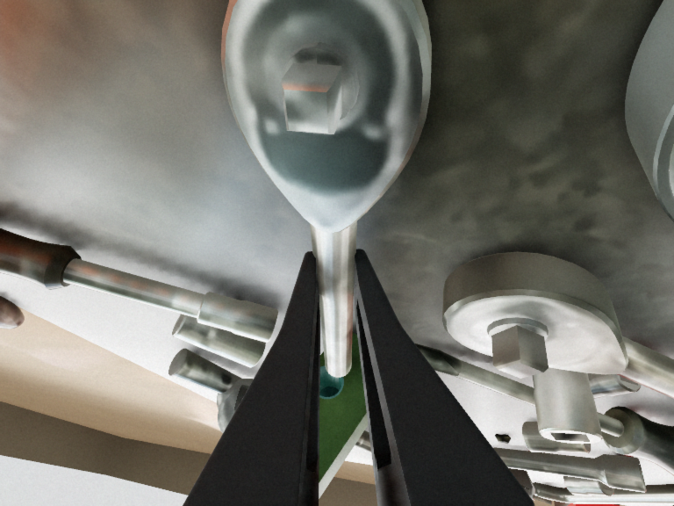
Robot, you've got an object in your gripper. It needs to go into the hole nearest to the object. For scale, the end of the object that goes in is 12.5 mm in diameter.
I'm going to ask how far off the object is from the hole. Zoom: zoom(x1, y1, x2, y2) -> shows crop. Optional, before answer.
zoom(290, 310, 390, 410)
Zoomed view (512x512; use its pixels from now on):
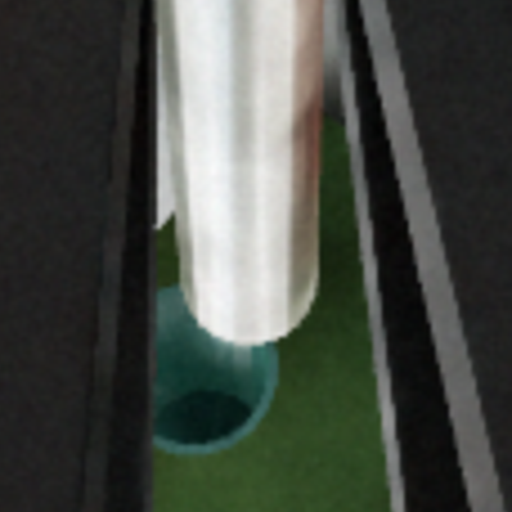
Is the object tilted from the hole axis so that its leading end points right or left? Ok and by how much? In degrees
1 deg left
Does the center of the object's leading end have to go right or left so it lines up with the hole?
Left
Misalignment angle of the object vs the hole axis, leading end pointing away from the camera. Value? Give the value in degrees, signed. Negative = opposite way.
-6
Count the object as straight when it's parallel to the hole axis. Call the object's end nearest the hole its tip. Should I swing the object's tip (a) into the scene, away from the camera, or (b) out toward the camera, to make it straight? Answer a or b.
a
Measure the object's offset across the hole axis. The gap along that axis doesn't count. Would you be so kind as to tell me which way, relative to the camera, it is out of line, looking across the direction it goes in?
Away from the camera
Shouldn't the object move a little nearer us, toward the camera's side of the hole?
Yes
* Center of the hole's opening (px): (193, 366)
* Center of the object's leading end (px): (249, 285)
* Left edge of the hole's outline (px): (118, 374)
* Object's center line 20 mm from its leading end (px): (246, 182)
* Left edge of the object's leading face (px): (182, 291)
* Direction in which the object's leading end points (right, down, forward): [0.02, 0.67, 0.74]
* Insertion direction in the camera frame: [0.02, 0.59, 0.81]
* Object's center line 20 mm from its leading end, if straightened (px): (246, 206)
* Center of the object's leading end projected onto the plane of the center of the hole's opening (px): (250, 314)
